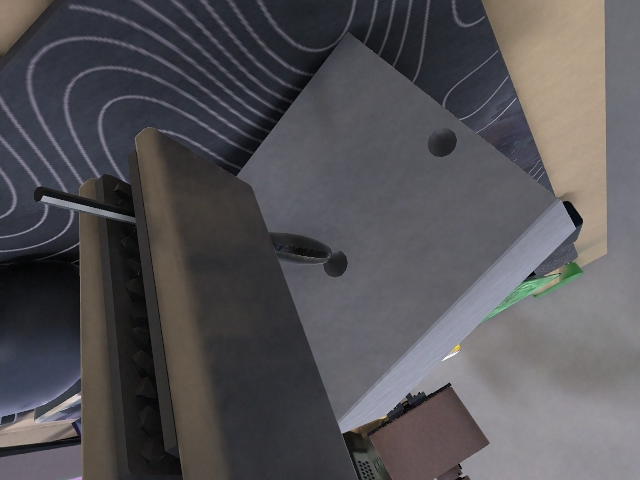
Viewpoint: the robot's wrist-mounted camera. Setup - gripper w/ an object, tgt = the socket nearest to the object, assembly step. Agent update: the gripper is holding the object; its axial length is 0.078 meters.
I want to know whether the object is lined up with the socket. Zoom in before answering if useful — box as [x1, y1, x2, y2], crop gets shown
[250, 190, 390, 330]
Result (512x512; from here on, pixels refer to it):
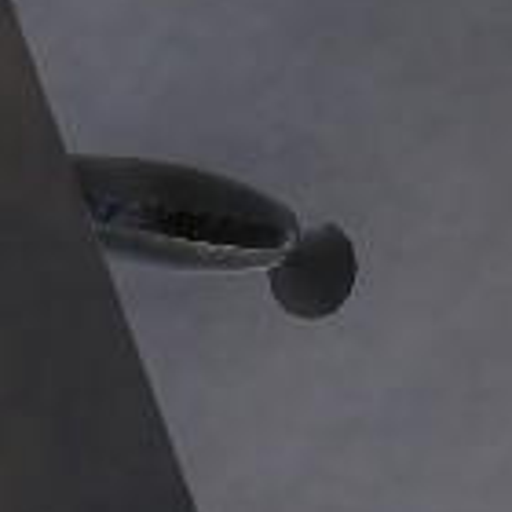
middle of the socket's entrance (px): [311, 269]
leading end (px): [269, 234]
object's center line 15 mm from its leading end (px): [156, 212]
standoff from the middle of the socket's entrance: 13 mm
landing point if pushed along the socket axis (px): [349, 251]
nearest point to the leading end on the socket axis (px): [228, 253]
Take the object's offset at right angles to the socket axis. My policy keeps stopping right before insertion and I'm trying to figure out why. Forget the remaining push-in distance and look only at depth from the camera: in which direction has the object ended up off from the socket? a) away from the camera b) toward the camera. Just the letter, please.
b
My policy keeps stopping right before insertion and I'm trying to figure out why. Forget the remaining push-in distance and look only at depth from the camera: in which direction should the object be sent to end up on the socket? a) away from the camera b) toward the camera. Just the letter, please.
a
